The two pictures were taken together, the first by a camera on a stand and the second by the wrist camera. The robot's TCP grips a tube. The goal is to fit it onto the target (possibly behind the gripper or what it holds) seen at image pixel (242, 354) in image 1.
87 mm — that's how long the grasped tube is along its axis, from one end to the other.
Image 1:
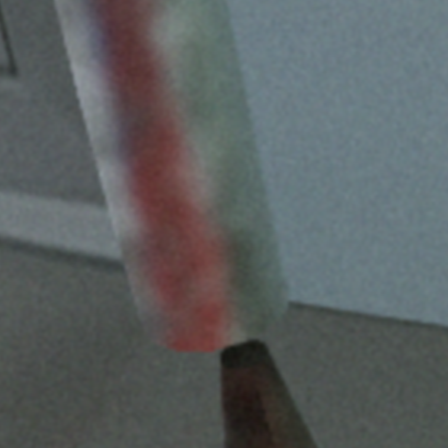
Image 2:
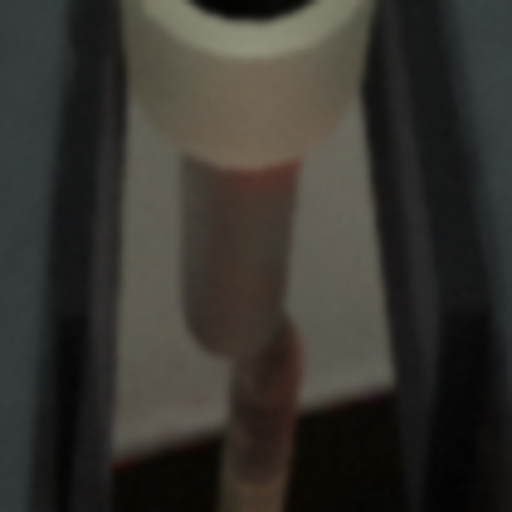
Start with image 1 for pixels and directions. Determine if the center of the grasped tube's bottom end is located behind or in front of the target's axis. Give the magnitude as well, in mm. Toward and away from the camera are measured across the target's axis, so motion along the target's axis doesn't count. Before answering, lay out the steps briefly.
Image 1: leading end at [215, 309], target at [242, 354]
Image 2: leading end at [233, 299], target at [272, 322]
Let g be the gap along the axis, d the offset away from image 1's camera, and s the offset to the right in image 1
s ≈ -1.2 mm
In image 1 it looks 4.0 mm out along the axis: 0.84 g + 0.55 d = 4.0
In image 2 it looks -4.8 mm across the axis (right is positive): -0.88 d + 0.47 s = -4.8
Solving: g = 1.6 mm, d = 4.8 mm
=> behind, 4.8 mm
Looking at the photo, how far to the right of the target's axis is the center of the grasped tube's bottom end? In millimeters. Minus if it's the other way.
-1.2
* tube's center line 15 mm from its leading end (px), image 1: [174, 139]
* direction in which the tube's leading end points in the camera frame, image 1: [0.16, 0.93, 0.33]
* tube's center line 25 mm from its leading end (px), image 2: [237, 217]
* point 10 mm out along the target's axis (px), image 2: [275, 292]
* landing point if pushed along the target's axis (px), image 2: [233, 304]
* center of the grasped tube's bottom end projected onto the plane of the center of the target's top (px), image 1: [220, 326]
